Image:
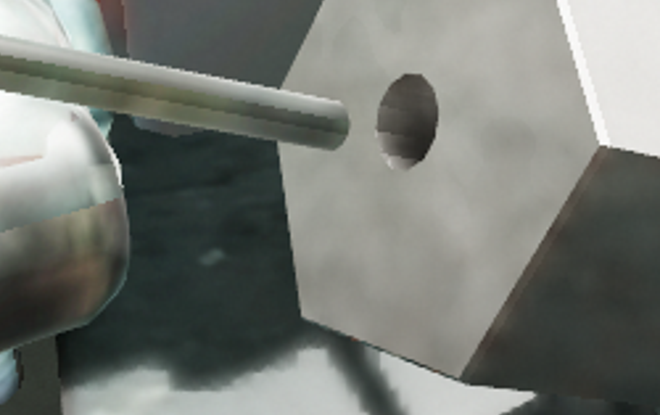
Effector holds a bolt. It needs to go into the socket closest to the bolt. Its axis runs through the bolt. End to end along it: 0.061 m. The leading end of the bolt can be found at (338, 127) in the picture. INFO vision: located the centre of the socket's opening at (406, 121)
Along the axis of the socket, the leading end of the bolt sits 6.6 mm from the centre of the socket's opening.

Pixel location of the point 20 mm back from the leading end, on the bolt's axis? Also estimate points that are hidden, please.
(131, 87)
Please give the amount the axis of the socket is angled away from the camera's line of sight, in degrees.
53
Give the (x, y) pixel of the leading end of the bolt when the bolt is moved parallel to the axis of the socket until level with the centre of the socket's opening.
(400, 139)
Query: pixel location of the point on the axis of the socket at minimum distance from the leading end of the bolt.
(344, 108)
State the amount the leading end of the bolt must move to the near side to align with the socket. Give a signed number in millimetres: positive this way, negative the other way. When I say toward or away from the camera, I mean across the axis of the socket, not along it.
0.3
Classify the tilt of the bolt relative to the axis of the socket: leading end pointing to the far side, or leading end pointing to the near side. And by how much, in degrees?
0 degrees
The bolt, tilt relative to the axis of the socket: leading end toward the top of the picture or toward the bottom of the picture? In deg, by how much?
0 degrees
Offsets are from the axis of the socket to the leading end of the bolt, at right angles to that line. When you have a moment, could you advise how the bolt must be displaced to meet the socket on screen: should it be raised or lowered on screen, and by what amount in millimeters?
Raised, 1.7 mm
